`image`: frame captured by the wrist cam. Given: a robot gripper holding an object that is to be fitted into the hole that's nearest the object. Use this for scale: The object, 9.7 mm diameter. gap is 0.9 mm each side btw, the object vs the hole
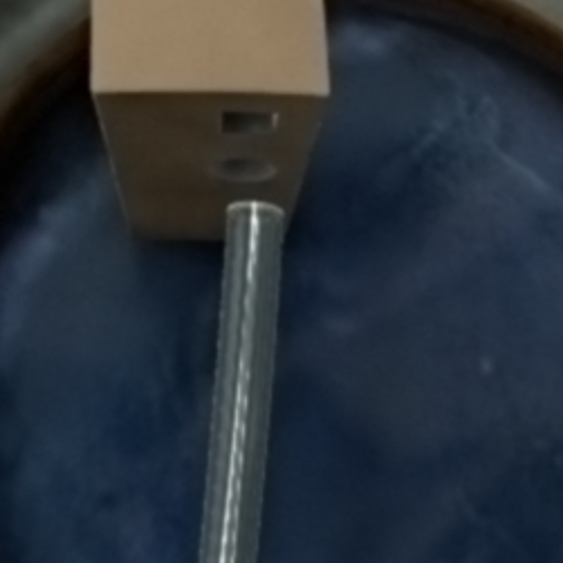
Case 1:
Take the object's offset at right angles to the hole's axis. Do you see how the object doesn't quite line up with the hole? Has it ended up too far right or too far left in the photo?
It's ended up too far right.
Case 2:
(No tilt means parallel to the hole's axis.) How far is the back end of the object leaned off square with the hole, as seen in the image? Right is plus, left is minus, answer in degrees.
-4°
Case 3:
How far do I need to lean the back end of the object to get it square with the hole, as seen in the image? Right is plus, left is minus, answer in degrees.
4°
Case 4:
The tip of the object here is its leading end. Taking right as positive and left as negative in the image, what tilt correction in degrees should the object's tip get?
-4°
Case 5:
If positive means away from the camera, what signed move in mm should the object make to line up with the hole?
-2.3 mm
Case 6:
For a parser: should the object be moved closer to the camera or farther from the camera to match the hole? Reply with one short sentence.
It should be moved closer to the camera.
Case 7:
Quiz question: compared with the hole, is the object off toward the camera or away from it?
Away from it
